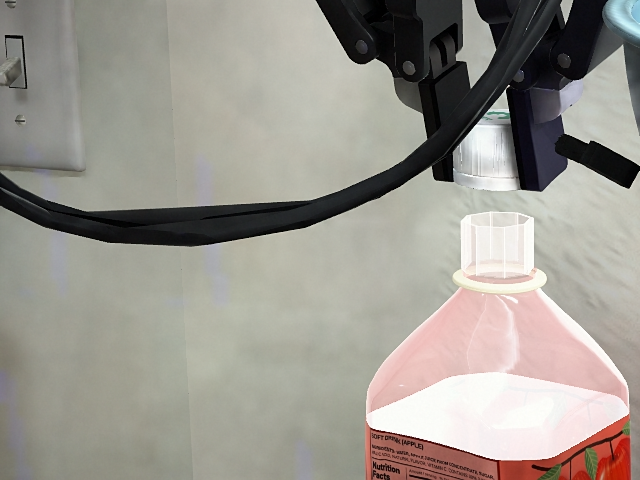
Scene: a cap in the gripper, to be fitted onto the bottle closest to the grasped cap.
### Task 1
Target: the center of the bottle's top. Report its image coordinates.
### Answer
[497, 219]

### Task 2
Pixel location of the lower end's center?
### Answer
[499, 182]

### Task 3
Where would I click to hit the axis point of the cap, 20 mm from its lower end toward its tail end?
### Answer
[498, 125]

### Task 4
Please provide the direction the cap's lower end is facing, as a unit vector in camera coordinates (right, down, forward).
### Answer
[0.04, 0.97, 0.24]

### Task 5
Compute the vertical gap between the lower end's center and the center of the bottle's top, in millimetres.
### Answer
12.3 mm

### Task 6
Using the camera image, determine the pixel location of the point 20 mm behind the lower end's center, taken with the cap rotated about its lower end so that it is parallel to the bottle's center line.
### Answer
[498, 125]

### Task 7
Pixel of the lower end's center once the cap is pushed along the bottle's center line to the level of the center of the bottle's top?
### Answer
[499, 216]

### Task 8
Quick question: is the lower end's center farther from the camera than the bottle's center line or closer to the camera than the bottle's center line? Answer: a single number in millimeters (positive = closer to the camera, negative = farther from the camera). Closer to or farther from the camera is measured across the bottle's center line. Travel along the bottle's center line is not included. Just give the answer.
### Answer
-3.9
